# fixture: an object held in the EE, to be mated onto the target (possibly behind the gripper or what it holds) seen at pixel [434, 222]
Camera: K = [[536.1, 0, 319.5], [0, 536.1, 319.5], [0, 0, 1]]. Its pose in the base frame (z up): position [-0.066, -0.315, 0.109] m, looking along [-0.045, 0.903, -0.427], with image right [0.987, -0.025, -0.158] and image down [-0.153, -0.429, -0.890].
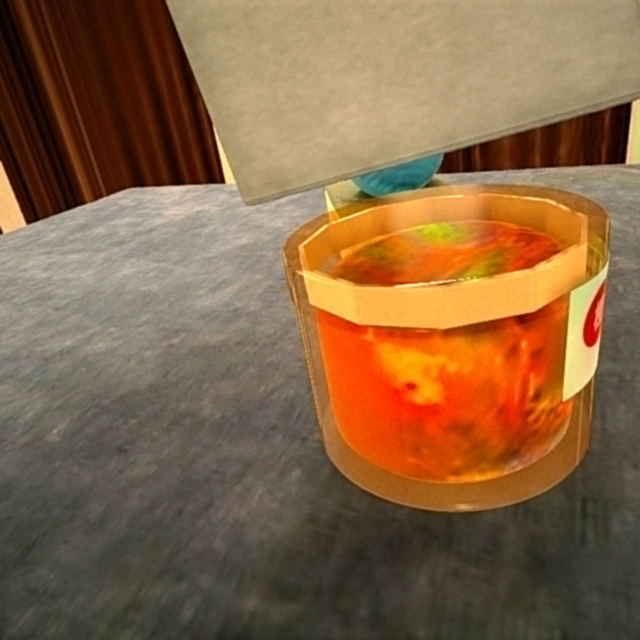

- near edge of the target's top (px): (436, 284)
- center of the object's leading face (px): (437, 130)
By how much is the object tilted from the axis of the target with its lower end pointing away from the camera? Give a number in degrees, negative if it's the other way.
-1
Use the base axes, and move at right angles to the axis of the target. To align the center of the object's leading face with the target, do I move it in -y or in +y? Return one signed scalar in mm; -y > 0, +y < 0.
-13
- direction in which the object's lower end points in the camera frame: [0.31, 0.88, 0.37]
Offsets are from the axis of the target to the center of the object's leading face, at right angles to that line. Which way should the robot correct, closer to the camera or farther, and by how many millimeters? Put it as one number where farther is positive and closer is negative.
+13 mm
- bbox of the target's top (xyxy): [281, 182, 610, 284]
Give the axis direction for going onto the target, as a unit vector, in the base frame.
[0.00, 0.00, -1.00]
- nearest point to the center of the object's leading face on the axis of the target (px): (427, 124)
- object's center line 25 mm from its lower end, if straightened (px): (430, 7)
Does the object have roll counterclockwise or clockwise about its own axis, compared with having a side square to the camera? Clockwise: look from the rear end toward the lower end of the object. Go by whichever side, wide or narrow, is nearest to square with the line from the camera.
clockwise
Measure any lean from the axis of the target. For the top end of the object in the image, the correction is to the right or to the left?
right
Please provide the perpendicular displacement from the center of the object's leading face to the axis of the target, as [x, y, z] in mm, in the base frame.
[0.4, 13.4, 0.0]
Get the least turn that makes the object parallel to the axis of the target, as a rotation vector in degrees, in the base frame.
[3, 9, 0]
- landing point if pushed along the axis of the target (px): (444, 237)
